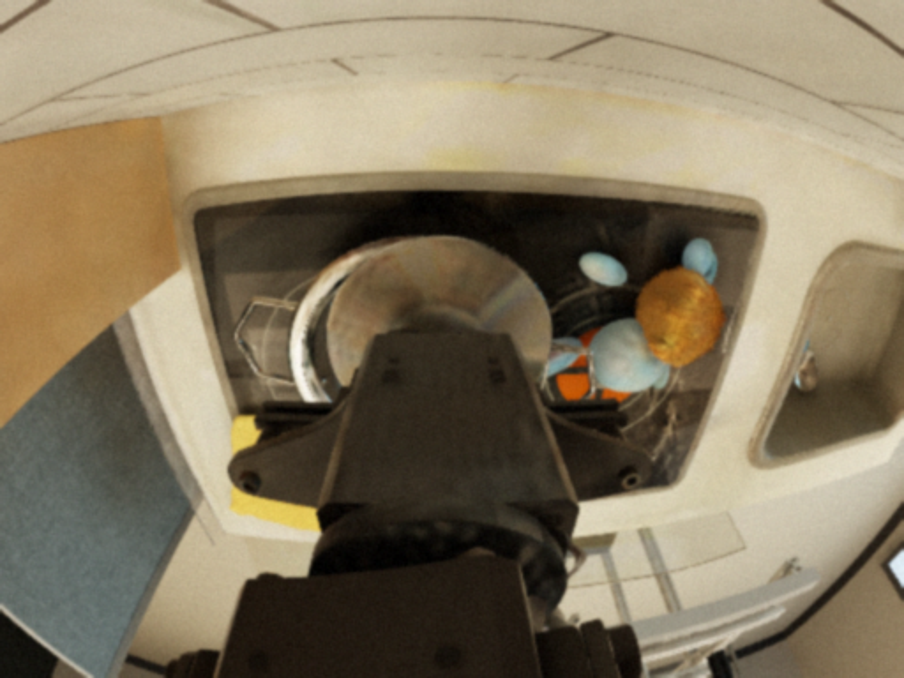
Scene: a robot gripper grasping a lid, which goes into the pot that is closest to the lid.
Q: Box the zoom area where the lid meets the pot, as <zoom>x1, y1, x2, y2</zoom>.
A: <zoom>190, 158, 710, 678</zoom>
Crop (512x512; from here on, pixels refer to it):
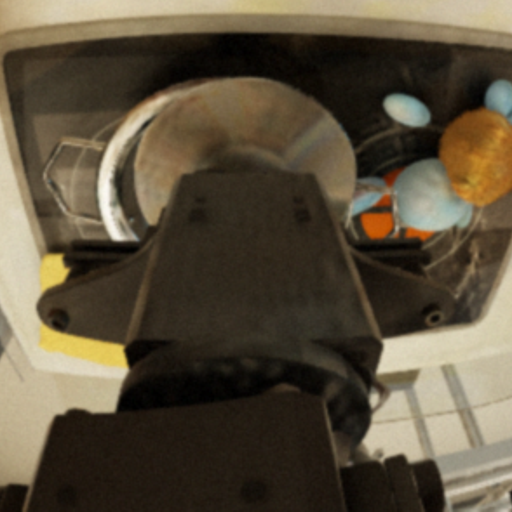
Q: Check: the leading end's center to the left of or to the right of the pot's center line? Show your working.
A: Leading end at [244, 186], pot at [222, 207]
Gap along the axis ≈ 3.4 mm
Pushed straight in, it lands at [244, 182]
Its miss has a component of 21.1 px to the right
Scale that way ≈ 2.63 px/mm
Offset = 21.1 / 2.63 = 8.0 mm
Answer: right
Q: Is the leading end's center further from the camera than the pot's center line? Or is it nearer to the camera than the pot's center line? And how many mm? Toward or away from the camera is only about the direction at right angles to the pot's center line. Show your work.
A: Leading end at [244, 186], pot at [222, 207]
Gap along the axis ≈ 3.4 mm
Pushed straight in, it lands at [244, 182]
Its miss has a component of 26.3 px nearer to the camera
Scale that way ≈ 2.24 px/mm
Offset = 26.3 / 2.24 = 11.7 mm
Answer: nearer, 11.7 mm
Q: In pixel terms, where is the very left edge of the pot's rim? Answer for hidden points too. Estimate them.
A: [111, 204]
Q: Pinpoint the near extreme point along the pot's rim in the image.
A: [224, 98]
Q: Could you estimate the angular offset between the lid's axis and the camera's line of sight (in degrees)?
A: 31°
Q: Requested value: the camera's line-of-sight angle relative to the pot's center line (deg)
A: 33°
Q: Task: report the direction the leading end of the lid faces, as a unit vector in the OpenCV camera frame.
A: [-0.03, -0.49, 0.87]
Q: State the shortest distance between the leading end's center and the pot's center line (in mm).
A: 14.2 mm
